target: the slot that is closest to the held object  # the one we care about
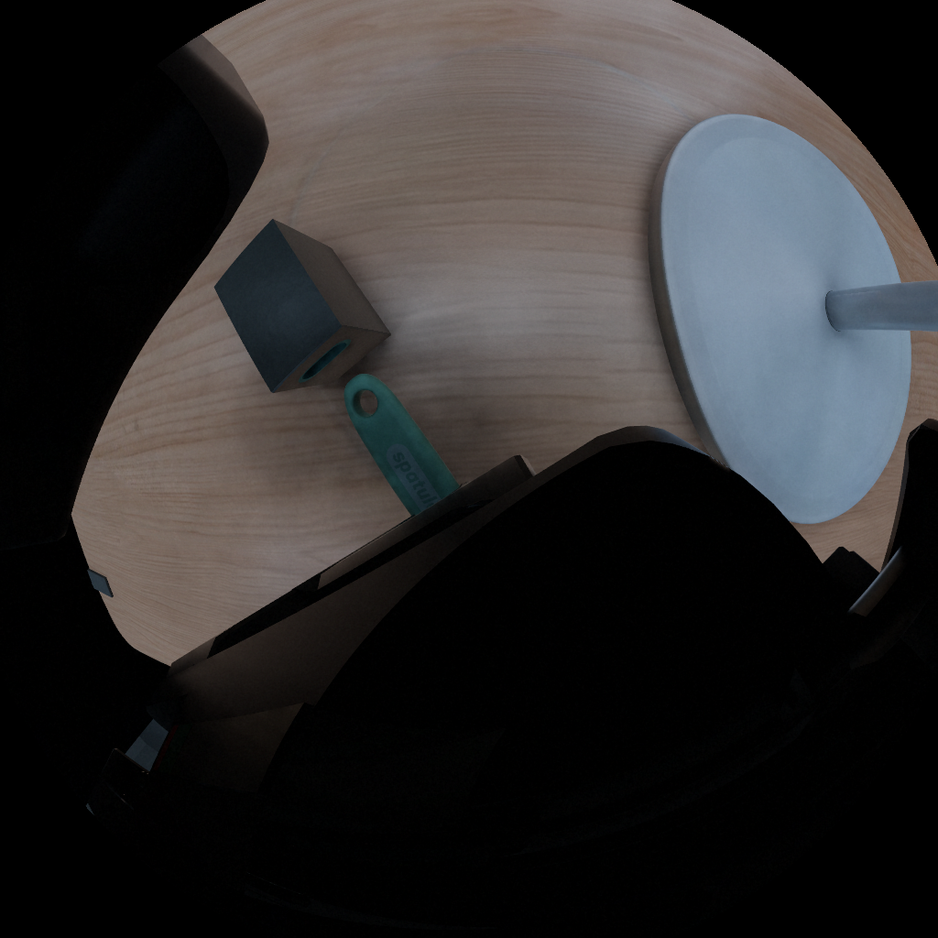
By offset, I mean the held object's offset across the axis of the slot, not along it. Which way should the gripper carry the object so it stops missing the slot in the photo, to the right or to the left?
It should carry it to the left.
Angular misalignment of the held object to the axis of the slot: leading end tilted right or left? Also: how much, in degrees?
Right, 1°
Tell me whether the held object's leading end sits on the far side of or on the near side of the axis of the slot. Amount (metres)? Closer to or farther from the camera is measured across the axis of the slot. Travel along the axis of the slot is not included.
Near side, 0.0044 m
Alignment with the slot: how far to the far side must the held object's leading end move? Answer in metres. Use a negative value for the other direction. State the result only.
0.0044
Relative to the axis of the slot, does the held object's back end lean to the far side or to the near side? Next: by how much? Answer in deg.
0°
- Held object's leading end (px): x=353, y=378
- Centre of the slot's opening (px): x=323, y=361
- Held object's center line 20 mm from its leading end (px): x=391, y=436
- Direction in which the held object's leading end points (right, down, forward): [-0.54, -0.82, -0.18]
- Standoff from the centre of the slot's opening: 0.0107 m
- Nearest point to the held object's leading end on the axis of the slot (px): x=342, y=389
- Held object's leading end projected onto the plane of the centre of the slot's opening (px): x=333, y=349
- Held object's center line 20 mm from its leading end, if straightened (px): x=392, y=436
